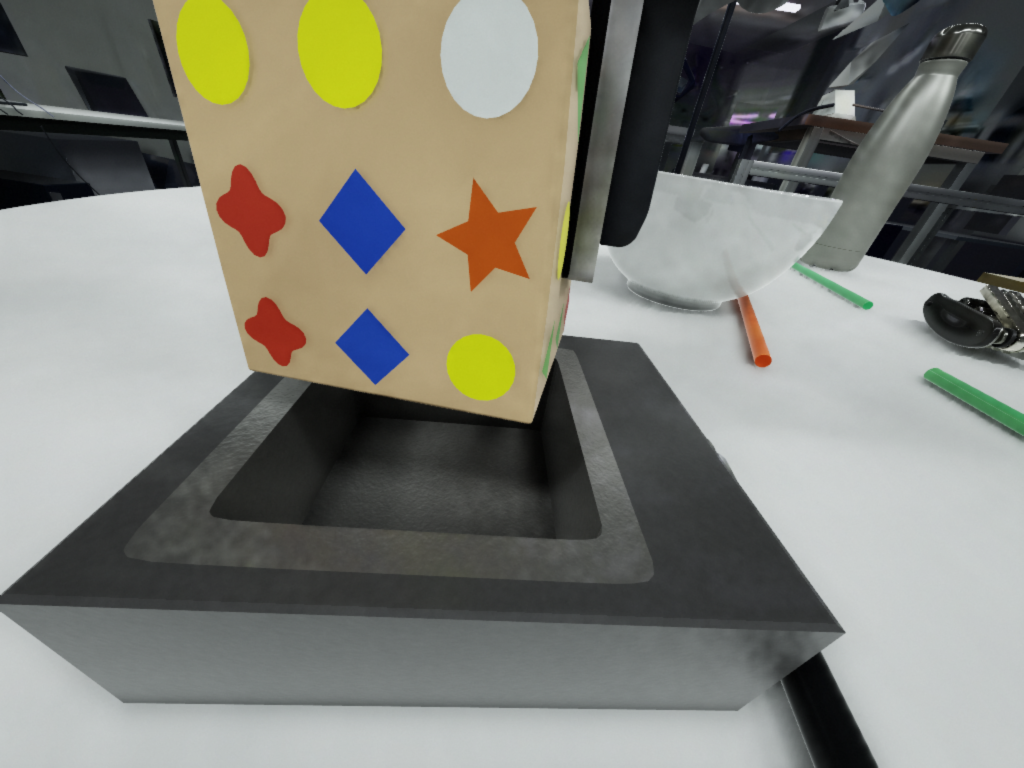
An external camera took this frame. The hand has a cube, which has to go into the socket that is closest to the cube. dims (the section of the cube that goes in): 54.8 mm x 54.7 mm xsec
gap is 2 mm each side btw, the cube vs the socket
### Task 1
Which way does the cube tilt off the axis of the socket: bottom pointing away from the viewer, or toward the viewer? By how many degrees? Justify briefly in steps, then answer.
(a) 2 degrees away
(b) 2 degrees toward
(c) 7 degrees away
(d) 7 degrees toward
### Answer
If it were straight, the cube would be seen about 62° from end-on
It's seen about 69° from end-on
Its back end leans 69 - 62 = 7° away from the viewer, so its bottom points toward the viewer
Answer: d
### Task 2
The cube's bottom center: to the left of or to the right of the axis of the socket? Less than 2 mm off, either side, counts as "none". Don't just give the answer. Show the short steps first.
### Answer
Bottom at (440,350), socket at (441,409)
Gap along the axis ≈ 6.8 mm
Pushed straight in, it lands at (440,374)
Its miss has a component of 1.6 px to the left
Scale that way ≈ 4.38 px/mm
Offset = 1.6 / 4.38 = 0.4 mm
Answer: none
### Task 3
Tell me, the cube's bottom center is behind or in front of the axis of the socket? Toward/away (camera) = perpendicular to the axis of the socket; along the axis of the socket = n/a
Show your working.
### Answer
Bottom at (440,350), socket at (441,409)
Gap along the axis ≈ 6.8 mm
Pushed straight in, it lands at (440,374)
Its miss has a component of 35.2 px away from the viewer
Scale that way ≈ 2.44 px/mm
Offset = 35.2 / 2.44 = 14.4 mm
Answer: Behind
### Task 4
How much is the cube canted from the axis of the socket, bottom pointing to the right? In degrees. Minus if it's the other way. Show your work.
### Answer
Bottom at (440,350)
50 mm back along its center line: (440,86)
If it were straight, that would be at (444,78)
The difference has a component of 4.1 px to the left
At about 6.07 px/mm, that's 4.1 / 6.07 = 0.7 mm
Its back end leans asin(0.7 / 50) = 1° that way, so its bottom points to the right
Answer: 1
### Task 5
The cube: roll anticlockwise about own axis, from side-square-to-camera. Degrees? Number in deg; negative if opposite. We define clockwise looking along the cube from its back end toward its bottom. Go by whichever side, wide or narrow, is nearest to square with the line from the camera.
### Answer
-23
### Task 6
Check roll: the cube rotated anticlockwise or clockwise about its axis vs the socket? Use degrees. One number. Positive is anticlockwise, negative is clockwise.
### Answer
-15
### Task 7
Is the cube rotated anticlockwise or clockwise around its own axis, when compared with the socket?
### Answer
Clockwise
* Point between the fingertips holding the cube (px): (441,276)
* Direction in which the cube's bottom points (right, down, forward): [-0.09, 0.90, 0.43]
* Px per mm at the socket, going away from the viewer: 2.8
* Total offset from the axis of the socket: 14.4 mm
